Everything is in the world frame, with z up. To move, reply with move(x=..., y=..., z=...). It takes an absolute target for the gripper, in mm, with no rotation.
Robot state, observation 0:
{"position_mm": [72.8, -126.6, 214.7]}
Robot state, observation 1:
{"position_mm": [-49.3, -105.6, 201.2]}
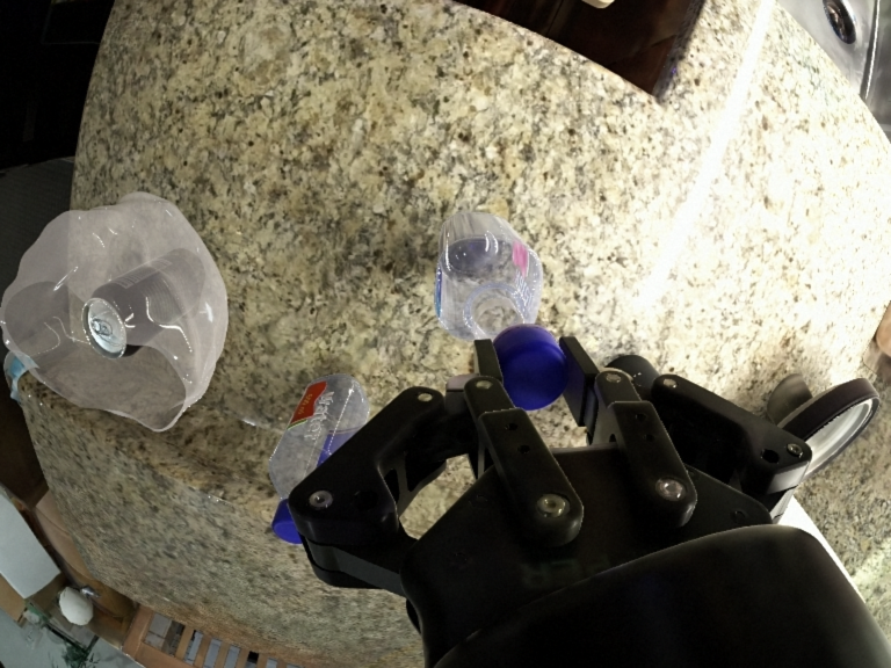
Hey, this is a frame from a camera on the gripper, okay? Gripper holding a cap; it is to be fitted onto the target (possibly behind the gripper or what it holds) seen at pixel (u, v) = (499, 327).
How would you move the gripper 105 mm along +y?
move(x=-49.3, y=-0.6, z=201.2)
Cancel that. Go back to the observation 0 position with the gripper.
move(x=72.8, y=-126.6, z=214.7)
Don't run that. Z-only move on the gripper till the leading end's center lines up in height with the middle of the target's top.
move(x=-49.3, y=-105.6, z=177.7)
